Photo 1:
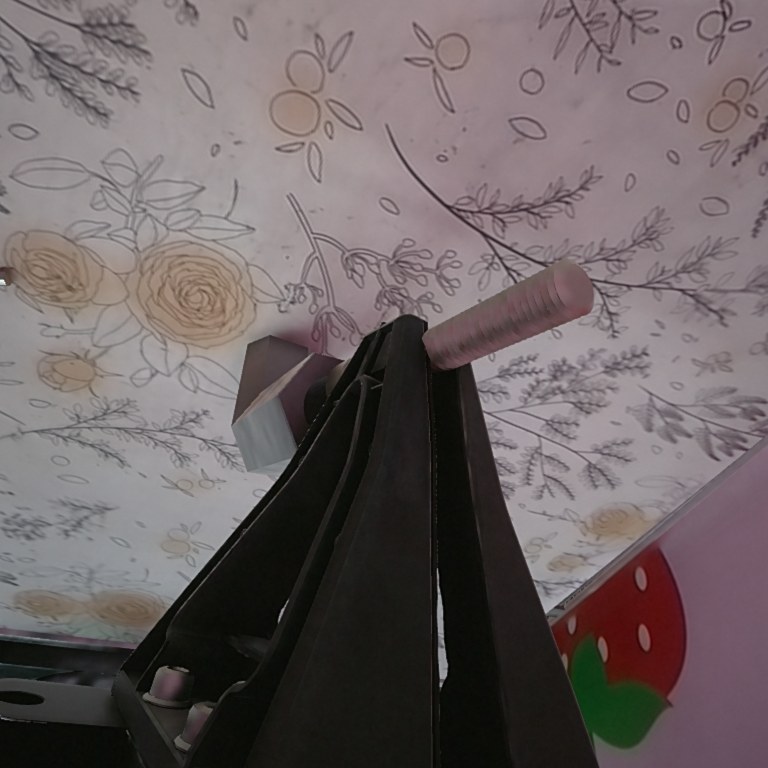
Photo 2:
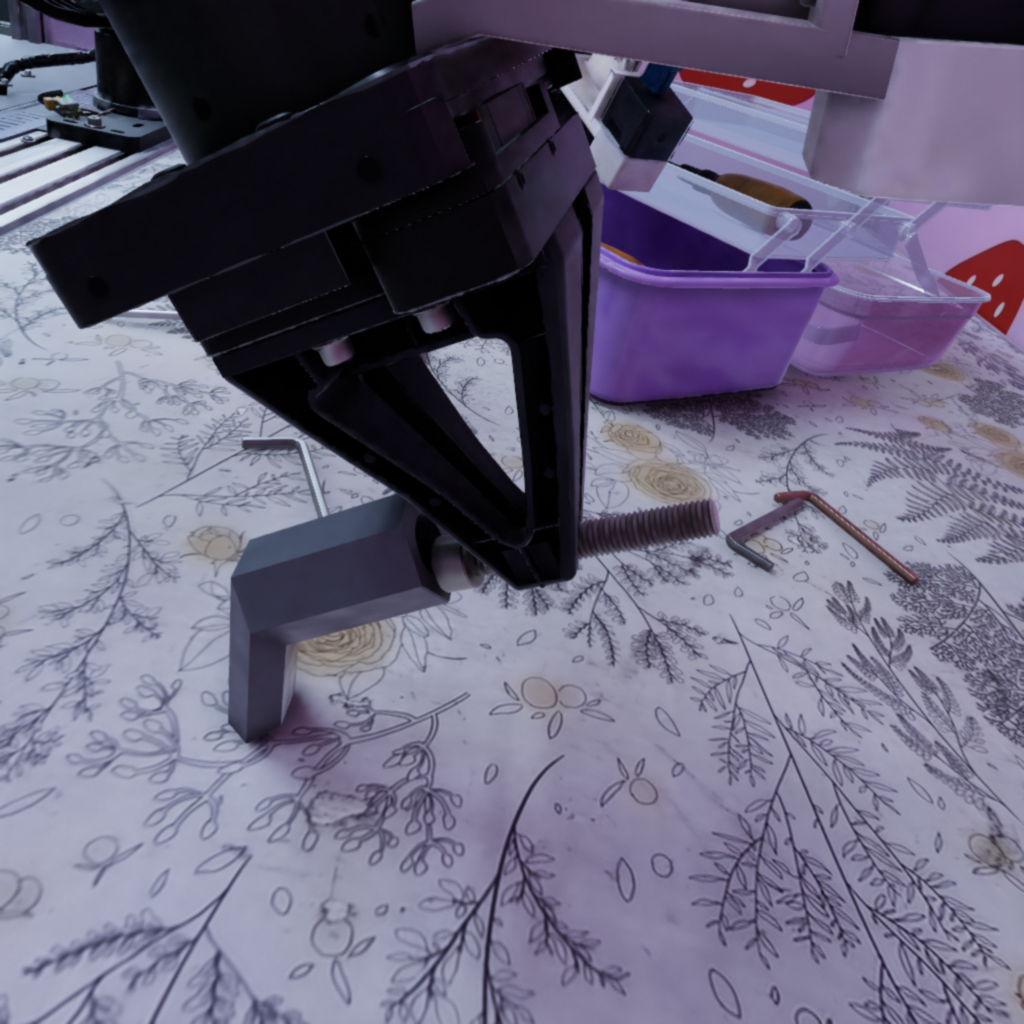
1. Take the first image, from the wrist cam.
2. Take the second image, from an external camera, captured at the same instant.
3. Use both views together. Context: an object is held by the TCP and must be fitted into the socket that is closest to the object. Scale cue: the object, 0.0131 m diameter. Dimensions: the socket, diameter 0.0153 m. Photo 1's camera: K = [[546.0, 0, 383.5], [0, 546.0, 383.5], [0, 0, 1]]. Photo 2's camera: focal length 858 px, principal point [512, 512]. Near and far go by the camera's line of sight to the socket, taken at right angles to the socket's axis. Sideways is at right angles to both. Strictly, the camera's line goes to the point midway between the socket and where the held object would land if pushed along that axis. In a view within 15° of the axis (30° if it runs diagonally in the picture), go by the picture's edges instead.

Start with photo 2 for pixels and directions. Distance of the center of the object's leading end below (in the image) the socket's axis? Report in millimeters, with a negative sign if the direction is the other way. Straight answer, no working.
4.9
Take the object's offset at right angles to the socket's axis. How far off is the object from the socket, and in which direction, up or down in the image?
4.9 mm down
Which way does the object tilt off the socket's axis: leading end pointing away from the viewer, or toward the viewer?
Away
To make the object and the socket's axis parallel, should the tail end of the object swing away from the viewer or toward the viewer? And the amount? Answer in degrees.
3° away
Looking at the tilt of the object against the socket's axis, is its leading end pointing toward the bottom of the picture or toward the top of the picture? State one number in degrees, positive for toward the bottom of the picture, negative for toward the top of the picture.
-5
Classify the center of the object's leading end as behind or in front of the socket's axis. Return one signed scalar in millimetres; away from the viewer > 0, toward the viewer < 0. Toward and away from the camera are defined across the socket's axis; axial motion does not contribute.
0.6
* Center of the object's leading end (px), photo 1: [350, 391]
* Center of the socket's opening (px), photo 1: [336, 408]
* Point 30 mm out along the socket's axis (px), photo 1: [401, 378]
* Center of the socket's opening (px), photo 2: [431, 545]
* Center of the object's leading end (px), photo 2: [442, 564]
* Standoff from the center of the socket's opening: 1.1 mm
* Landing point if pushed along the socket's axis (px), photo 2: [438, 565]
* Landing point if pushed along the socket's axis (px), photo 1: [348, 392]
